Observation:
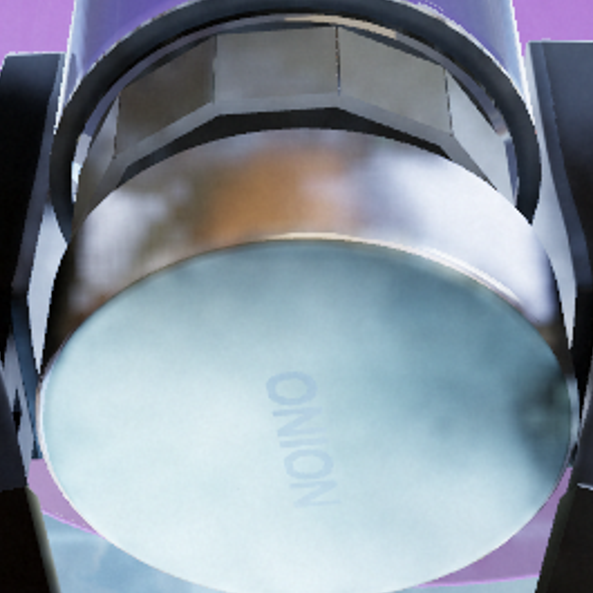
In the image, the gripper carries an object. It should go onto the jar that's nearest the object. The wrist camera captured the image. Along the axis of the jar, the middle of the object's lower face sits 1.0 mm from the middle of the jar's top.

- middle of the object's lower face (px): [301, 329]
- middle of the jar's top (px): [293, 269]
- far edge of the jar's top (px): [295, 419]
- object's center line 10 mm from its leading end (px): [303, 414]
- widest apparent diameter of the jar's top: 447 px
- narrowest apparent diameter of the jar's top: 324 px
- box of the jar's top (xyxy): [72, 93, 517, 418]
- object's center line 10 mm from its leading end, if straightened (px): [303, 416]
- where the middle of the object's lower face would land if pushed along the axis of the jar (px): [301, 321]

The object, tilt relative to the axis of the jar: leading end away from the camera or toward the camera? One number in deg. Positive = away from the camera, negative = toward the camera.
+1

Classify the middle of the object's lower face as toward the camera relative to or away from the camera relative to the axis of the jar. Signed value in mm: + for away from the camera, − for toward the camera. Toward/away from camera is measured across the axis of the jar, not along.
+6.1
